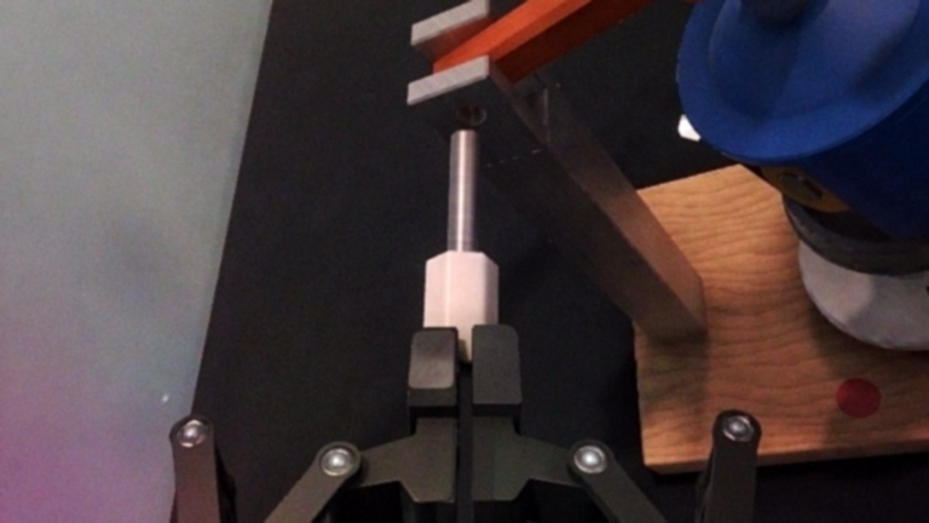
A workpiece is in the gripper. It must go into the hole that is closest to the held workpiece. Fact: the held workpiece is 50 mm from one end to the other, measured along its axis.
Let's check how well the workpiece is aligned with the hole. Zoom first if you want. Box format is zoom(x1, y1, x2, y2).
zoom(310, 50, 560, 300)
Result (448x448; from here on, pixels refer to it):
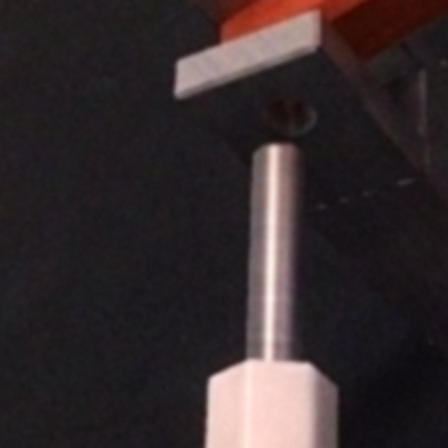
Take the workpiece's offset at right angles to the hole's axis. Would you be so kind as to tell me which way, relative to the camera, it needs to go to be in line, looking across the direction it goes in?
Away from the camera
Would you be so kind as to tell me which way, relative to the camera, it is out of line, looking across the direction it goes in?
Toward the camera
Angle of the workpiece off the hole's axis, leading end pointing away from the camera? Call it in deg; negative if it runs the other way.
-7
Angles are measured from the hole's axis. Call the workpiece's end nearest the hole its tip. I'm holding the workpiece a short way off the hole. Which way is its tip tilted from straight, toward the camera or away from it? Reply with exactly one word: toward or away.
toward
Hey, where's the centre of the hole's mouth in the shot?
(286, 117)
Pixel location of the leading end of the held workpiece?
(279, 150)
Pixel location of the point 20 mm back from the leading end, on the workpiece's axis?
(275, 310)
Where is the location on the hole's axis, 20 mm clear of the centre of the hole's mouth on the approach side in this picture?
(282, 258)
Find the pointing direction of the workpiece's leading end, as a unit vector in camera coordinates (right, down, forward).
[0.02, -0.94, 0.33]
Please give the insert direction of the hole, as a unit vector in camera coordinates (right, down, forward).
[0.03, -0.90, 0.43]
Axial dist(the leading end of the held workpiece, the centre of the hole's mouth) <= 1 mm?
No
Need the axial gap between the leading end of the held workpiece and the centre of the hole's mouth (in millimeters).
9
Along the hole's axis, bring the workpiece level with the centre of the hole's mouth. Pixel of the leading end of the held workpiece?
(281, 90)
